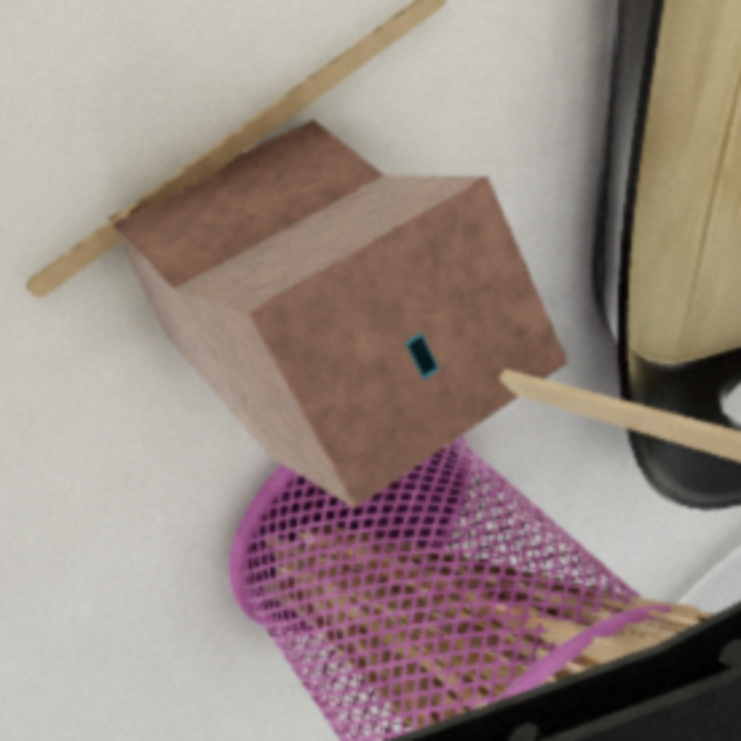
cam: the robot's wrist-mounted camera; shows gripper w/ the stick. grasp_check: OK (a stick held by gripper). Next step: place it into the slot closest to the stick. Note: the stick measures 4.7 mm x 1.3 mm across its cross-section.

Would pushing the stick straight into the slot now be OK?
No. Turn the stick 16.4° clockwise, as seen from its tail end. Then slide it straight in.
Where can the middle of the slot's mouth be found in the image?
(422,356)
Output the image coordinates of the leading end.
(507,381)
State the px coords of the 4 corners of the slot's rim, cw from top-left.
(407,344), (421,336), (436,367), (423,376)
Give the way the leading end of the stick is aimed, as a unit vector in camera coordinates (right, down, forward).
[-0.57, -0.14, 0.81]
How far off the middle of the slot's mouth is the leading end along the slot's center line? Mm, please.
29.9 mm
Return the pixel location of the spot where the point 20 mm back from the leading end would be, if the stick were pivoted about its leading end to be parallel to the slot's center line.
(579,402)
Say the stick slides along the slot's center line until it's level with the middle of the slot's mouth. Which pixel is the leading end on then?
(420,355)
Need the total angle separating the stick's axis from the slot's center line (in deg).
0.7
